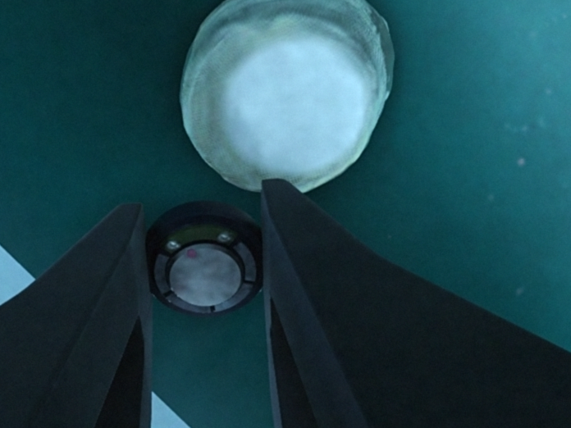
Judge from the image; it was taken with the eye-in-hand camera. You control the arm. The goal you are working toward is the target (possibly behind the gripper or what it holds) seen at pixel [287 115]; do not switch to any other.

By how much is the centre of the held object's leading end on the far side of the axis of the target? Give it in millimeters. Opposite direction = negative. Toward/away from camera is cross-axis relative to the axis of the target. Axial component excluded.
16.4

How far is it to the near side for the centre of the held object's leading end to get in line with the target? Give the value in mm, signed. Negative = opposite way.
16.4

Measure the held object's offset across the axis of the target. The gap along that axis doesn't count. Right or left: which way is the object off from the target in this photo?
It's off to the left.

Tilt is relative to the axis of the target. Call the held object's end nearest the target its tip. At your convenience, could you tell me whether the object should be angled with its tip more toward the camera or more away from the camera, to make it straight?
Away

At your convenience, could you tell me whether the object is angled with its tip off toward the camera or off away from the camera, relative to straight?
Toward
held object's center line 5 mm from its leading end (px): [205, 277]
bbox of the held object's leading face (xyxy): [140, 199, 269, 305]
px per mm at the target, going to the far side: 7.8
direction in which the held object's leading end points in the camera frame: [0.02, -0.55, 0.83]
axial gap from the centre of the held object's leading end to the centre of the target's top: 3.2 mm
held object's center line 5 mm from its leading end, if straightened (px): [204, 275]
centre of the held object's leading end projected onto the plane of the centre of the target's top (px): [205, 241]
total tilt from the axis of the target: 3.2°
